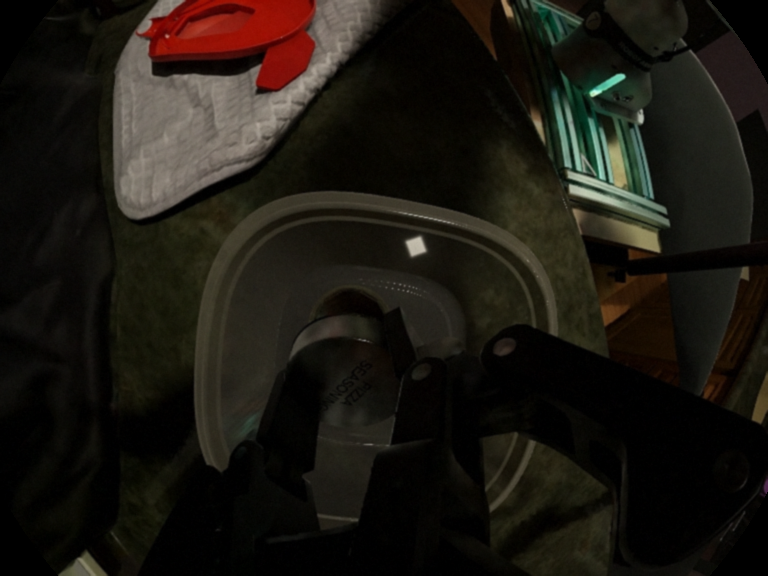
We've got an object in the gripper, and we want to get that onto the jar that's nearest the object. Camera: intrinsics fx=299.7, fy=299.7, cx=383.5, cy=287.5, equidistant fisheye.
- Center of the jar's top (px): (351, 331)
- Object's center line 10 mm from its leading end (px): (348, 380)
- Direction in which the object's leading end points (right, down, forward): [-0.06, -0.43, 0.90]

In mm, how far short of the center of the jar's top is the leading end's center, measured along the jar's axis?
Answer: Hard to tell from nearly end-on: roughly 12 to 25 mm. A look from the side would help.
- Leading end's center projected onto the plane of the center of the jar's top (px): (348, 354)

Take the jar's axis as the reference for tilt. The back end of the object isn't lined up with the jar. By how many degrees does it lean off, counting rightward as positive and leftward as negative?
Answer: -3°

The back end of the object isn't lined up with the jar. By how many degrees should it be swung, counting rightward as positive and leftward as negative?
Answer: +3°

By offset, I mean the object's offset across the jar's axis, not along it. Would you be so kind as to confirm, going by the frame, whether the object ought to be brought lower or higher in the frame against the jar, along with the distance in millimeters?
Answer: Higher, 9.9 mm

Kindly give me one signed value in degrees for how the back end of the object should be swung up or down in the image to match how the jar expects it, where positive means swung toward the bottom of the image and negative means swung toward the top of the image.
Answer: -27°

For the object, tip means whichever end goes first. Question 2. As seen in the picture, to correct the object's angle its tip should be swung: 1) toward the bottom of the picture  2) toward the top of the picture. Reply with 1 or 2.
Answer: 1

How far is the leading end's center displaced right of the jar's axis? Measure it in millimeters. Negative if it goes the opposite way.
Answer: -1.0

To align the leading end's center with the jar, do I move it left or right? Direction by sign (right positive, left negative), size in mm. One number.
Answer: 1.0
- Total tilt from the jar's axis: 27°
